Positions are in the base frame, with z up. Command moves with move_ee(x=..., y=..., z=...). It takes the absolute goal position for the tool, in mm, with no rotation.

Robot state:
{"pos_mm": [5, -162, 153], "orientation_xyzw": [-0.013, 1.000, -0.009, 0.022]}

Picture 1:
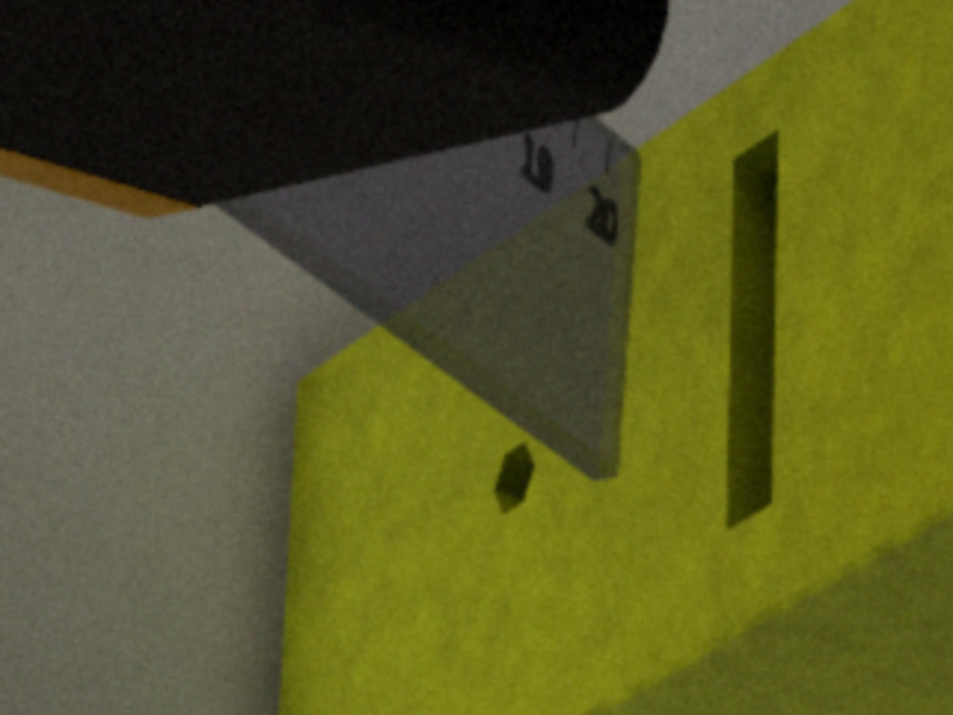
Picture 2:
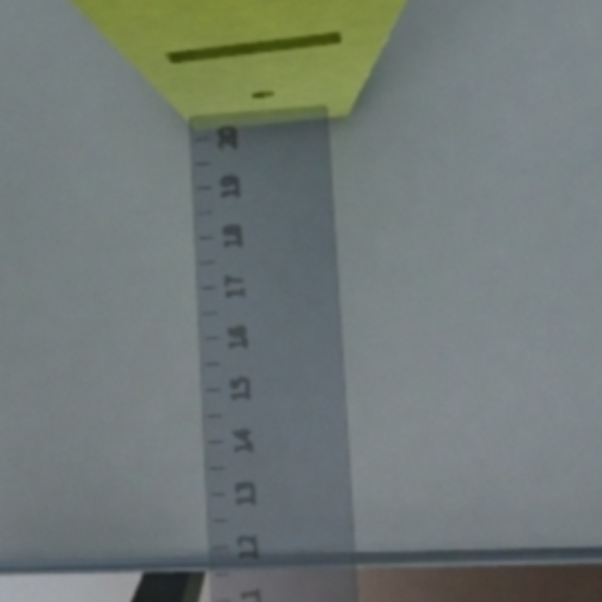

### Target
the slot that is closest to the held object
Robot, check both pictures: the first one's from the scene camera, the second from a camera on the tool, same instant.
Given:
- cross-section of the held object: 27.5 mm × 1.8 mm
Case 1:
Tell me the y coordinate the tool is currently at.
-162

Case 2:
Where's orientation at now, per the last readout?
[-0.013, 1.000, -0.009, 0.022]

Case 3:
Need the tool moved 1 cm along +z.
move_ee(x=5, y=-162, z=163)
